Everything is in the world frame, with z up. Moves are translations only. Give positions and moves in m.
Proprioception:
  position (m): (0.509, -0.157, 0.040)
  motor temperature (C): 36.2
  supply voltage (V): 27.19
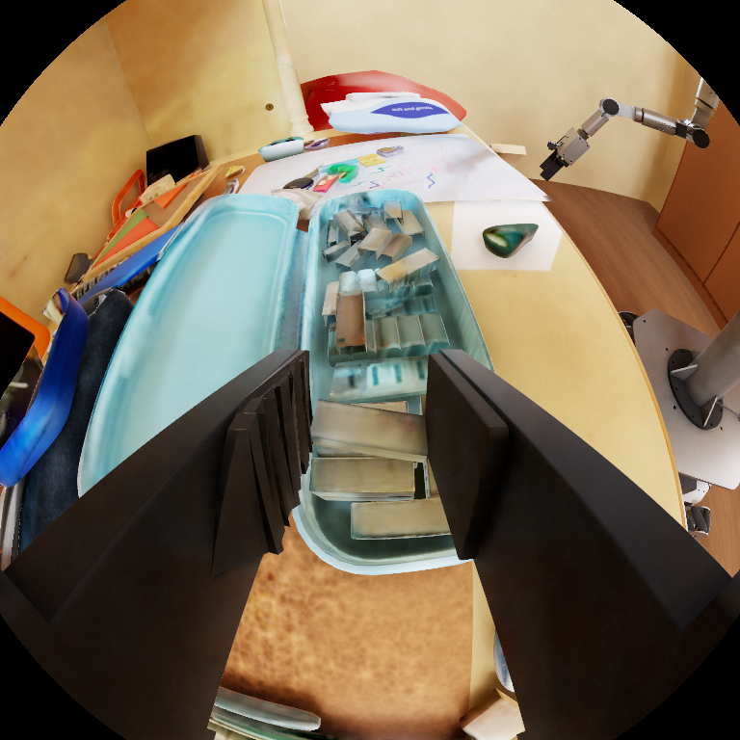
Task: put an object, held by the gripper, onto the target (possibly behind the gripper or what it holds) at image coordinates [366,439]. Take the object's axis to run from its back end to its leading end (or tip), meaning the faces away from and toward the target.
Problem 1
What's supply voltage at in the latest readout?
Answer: 27.19 V
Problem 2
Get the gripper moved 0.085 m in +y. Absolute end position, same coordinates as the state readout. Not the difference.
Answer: (0.509, -0.072, 0.040)
